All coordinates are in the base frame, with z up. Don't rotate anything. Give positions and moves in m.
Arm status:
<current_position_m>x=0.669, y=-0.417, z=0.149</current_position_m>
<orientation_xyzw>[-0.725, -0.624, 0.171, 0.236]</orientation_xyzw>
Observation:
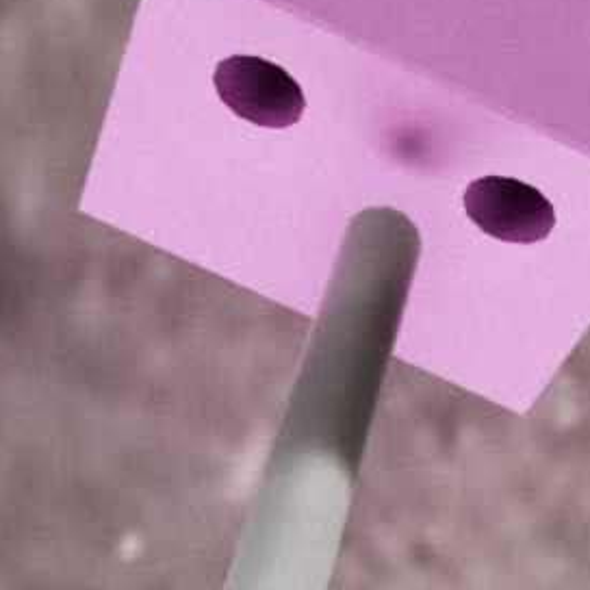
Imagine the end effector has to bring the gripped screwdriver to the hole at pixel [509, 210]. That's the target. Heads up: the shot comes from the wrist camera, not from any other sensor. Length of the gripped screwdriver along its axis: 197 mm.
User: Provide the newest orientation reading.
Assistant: [-0.725, -0.624, 0.171, 0.236]
